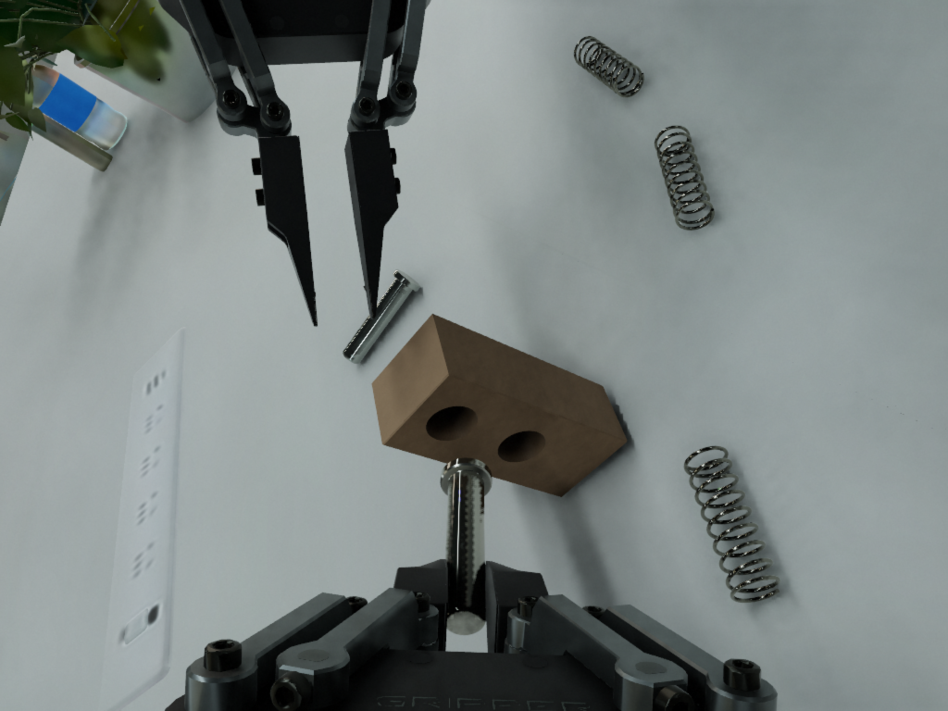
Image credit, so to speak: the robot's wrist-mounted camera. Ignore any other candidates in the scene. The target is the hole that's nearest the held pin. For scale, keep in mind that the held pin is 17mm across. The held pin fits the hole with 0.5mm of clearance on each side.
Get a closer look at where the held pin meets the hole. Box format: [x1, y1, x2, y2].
[340, 360, 650, 670]
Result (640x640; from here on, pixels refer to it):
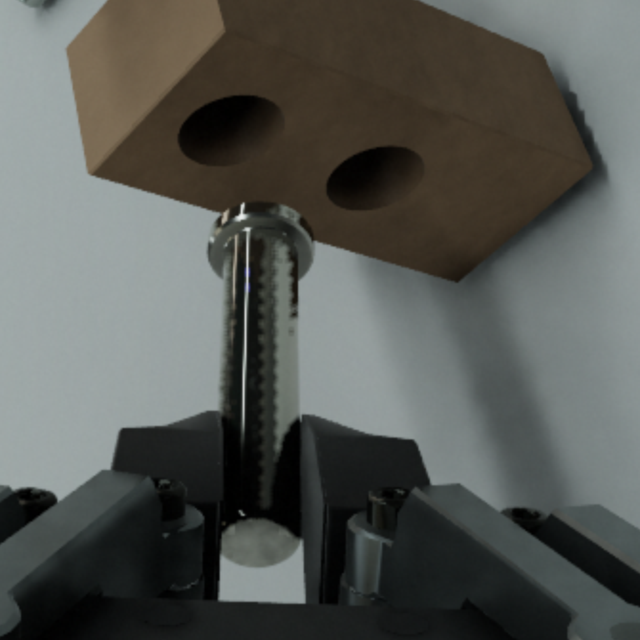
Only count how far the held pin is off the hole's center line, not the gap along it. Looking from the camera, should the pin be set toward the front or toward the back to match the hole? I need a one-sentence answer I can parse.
It should be set toward the front.
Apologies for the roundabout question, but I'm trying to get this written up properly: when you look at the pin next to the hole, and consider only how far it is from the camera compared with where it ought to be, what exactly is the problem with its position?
It's too far from the camera
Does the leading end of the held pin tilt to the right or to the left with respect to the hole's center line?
right
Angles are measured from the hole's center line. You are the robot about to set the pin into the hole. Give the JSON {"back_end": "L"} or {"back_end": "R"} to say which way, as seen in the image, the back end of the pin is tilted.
{"back_end": "L"}
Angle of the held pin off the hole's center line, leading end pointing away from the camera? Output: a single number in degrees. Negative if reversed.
+14.8
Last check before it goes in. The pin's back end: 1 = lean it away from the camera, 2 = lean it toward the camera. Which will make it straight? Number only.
1
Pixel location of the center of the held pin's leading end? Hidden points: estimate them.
[261, 240]
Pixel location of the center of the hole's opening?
[231, 131]
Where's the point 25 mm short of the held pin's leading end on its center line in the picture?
[259, 354]
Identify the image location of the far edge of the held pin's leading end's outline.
[268, 279]
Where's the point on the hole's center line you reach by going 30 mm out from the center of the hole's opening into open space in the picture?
[270, 280]
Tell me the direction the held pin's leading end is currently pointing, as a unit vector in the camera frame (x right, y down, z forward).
[0.00, -0.55, 0.84]
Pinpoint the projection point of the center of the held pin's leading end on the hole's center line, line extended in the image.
[255, 222]
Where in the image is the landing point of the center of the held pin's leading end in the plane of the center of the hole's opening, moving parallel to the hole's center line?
[237, 149]
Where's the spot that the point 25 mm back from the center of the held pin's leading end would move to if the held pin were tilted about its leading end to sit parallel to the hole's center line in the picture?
[295, 375]
